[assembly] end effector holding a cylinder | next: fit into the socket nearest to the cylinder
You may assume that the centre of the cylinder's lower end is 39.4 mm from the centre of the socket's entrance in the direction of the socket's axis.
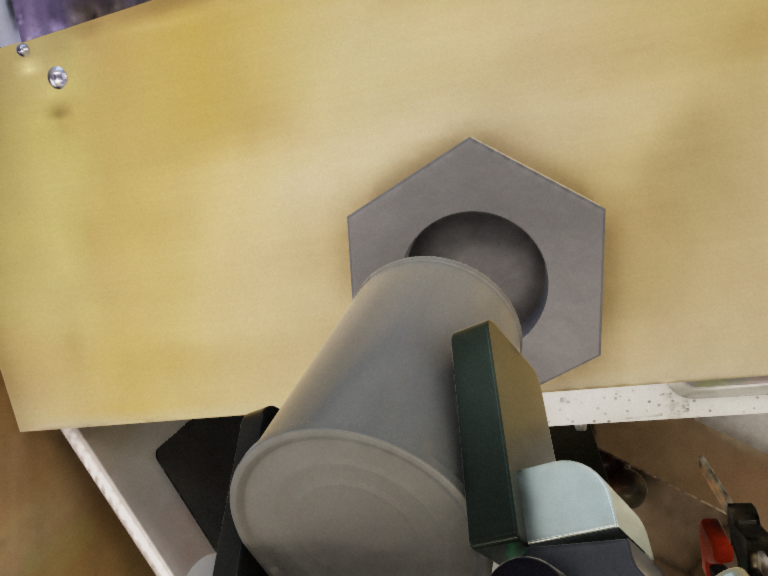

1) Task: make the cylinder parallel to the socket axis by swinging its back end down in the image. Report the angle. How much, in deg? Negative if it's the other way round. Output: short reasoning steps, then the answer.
Leading end at [432, 336]
50 mm back along its center line: [374, 485]
If it were straight, that would be at [397, 431]
The difference has a component of 60.9 px down in the image
At about 5.39 px/mm, that's 60.9 / 5.39 = 11.3 mm
Its back end leans asin(11.3 / 50) = 13° that way, so its leading end points up in the image
Answer: -13
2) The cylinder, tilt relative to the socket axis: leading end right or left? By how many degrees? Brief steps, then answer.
Leading end at [432, 336]
50 mm back along its center line: [374, 485]
If it were straight, that would be at [397, 431]
The difference has a component of 24.6 px left
At about 5.89 px/mm, that's 24.6 / 5.89 = 4.2 mm
Its back end leans asin(4.2 / 50) = 5° that way, so its leading end points right
Answer: right, 5 degrees
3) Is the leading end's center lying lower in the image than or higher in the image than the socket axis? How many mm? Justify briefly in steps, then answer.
Leading end at [432, 336], socket at [471, 285]
Gap along the axis ≈ 39.4 mm
Pushed straight in, it lands at [447, 296]
Its miss has a component of 12.6 px down in the image
Scale that way ≈ 3.18 px/mm
Offset = 12.6 / 3.18 = 4.0 mm
Answer: lower, 4.0 mm
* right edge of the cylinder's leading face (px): [522, 346]
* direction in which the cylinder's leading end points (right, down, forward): [0.27, -0.44, 0.86]
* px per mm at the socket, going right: 3.3
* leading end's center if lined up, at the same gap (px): [463, 322]
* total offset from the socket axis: 8.3 mm
